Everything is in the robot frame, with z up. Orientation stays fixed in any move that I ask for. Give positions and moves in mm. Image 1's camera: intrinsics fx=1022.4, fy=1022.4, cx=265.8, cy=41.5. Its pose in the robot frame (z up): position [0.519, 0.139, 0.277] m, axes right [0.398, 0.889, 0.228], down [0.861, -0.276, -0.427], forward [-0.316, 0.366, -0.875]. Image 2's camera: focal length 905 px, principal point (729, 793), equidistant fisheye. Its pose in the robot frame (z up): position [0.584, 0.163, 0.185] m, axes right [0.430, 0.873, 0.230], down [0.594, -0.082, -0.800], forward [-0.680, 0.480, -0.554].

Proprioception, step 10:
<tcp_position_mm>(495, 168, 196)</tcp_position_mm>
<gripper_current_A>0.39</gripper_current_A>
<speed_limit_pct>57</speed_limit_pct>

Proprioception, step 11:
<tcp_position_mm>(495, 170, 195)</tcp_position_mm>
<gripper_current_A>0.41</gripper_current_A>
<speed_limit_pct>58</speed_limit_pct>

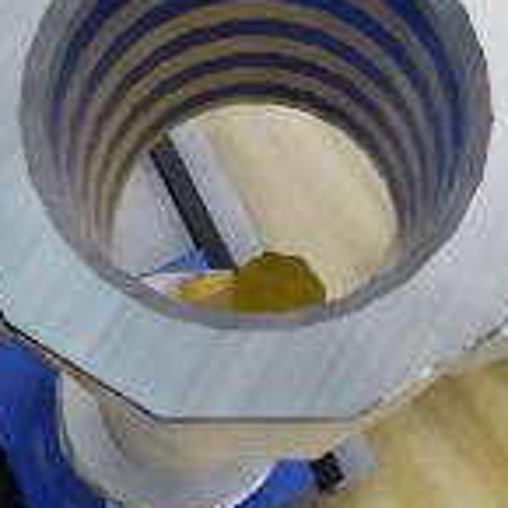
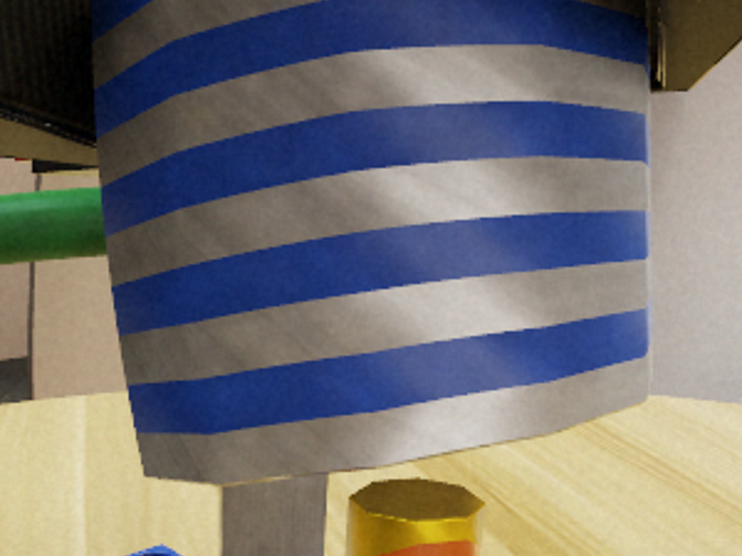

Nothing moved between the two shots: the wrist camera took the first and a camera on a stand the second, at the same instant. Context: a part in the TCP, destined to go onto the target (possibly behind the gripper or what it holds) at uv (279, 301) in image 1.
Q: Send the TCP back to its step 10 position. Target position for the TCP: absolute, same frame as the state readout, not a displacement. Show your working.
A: Now at (495, 170, 195)
Move by (0, -2, 1)
x: 495 + 0 = 495
y: 170 - 2 = 168
z: 195 + 1 = 196
Final answer: (495, 168, 196)
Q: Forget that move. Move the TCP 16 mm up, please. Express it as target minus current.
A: (0, 0, 16)
